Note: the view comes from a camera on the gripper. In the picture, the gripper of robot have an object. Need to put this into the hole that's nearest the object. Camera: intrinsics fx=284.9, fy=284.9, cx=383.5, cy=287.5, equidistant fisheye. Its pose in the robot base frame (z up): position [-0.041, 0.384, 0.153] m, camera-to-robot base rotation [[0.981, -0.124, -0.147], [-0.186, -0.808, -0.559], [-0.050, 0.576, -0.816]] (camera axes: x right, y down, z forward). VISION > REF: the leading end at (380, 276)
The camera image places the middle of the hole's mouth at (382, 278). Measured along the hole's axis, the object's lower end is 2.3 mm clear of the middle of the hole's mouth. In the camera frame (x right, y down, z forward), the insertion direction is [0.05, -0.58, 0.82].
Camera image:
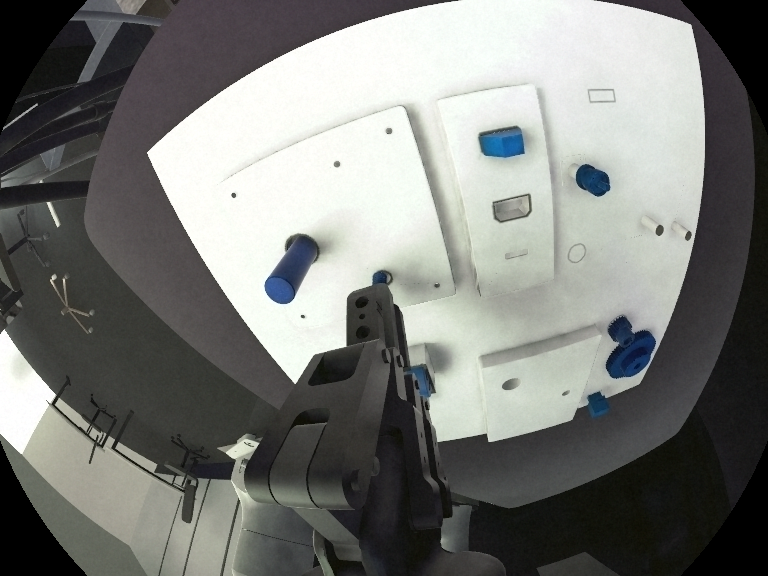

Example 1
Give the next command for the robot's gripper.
Swing the object's tail end 15° nearer to the camera, pivoting on its leading end. Move the object 0.16 cm to the right and 0.32 cm further from the camera. Then slide it straight in.
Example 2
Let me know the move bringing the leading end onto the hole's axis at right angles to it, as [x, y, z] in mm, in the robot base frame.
[0.7, -3.5, 0.0]
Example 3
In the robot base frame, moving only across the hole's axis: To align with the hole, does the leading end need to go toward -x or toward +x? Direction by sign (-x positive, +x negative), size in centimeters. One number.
-0.07
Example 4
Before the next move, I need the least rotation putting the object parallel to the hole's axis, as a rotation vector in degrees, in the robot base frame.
[-14, 4, 0]
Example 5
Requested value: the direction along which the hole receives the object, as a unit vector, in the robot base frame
[0.00, 0.00, -1.00]
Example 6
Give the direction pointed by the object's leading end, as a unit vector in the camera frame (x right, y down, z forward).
[0.06, -0.77, 0.64]
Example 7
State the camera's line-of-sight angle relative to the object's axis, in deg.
48
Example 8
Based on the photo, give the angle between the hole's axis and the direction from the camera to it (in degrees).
34
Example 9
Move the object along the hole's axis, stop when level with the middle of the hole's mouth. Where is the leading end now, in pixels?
(380, 273)
